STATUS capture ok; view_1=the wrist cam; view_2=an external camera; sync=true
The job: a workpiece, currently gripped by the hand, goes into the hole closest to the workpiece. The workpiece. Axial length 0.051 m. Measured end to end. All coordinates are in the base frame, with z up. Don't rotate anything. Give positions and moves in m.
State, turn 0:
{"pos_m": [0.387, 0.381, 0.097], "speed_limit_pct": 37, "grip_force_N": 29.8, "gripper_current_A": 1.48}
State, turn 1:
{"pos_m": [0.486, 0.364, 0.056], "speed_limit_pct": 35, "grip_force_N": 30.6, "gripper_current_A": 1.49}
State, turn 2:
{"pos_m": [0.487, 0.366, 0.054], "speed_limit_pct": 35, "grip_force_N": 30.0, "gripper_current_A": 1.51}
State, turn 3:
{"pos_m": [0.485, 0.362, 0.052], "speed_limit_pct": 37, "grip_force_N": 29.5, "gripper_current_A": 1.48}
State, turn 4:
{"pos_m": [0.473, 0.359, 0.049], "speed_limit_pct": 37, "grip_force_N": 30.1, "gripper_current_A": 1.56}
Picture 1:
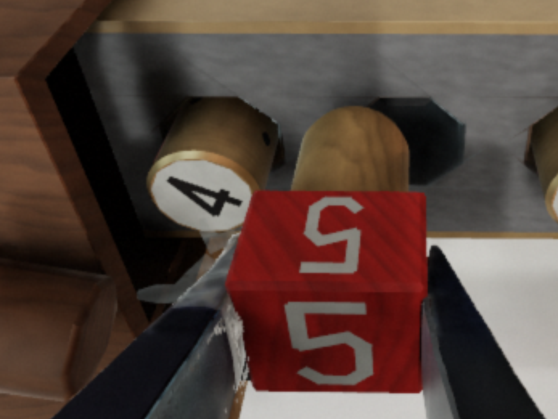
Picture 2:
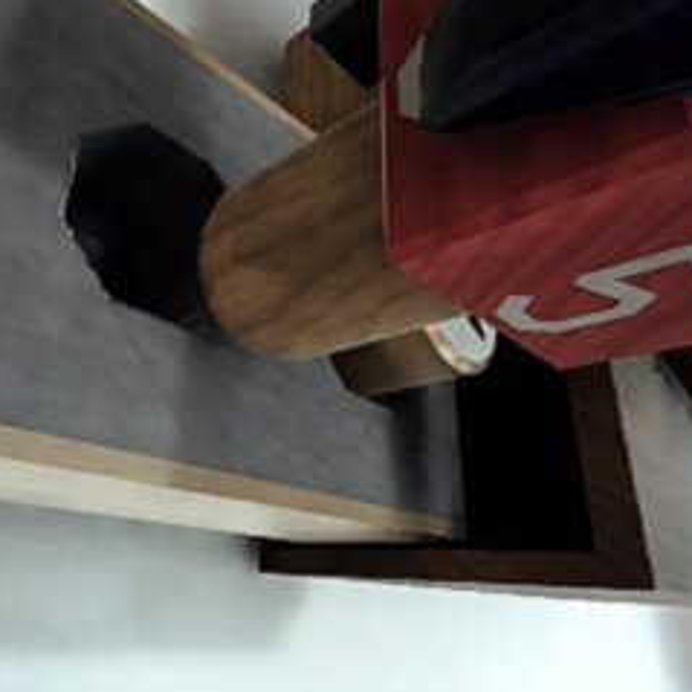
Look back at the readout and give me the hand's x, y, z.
[0.473, 0.359, 0.049]
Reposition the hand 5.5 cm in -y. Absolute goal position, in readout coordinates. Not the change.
[0.473, 0.304, 0.049]
